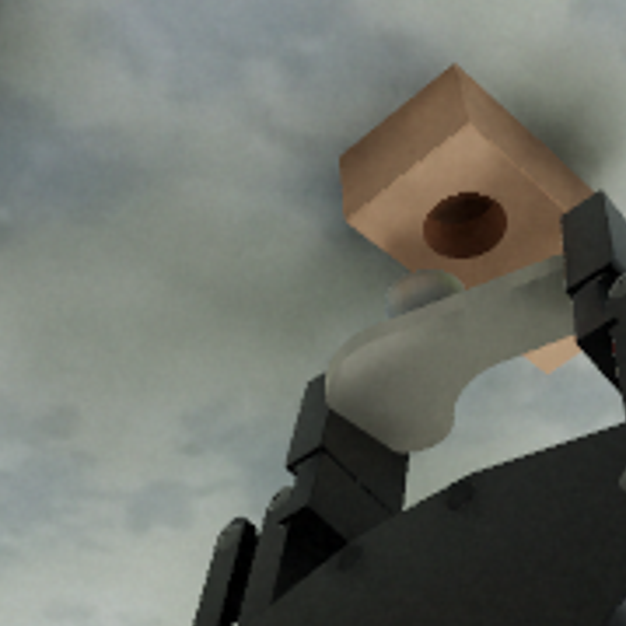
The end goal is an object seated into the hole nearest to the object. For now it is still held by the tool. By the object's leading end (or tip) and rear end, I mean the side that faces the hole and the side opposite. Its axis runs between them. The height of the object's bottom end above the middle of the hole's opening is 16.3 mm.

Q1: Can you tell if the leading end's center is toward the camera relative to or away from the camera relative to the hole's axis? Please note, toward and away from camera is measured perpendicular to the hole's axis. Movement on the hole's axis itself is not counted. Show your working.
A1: Leading end at (423, 288), hole at (465, 226)
Gap along the axis ≈ 16.3 mm
Pushed straight in, it lands at (412, 220)
Its miss has a component of 15.5 px toward the camera
Scale that way ≈ 4.71 px/mm
Offset = 15.5 / 4.71 = 3.3 mm
Answer: toward
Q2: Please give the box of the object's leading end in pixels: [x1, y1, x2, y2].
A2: [388, 262, 458, 314]
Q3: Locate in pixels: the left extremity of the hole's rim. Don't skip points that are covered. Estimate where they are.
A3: (422, 234)
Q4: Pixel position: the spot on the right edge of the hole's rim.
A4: (507, 218)
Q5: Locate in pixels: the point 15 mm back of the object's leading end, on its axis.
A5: (436, 359)
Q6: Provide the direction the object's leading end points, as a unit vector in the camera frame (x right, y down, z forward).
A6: [-0.16, -0.66, 0.73]
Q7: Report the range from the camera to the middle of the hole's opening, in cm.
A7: 20.3 cm
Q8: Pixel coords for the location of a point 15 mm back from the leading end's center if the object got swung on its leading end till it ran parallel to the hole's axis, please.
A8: (435, 358)
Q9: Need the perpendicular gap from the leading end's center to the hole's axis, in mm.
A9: 8.9 mm
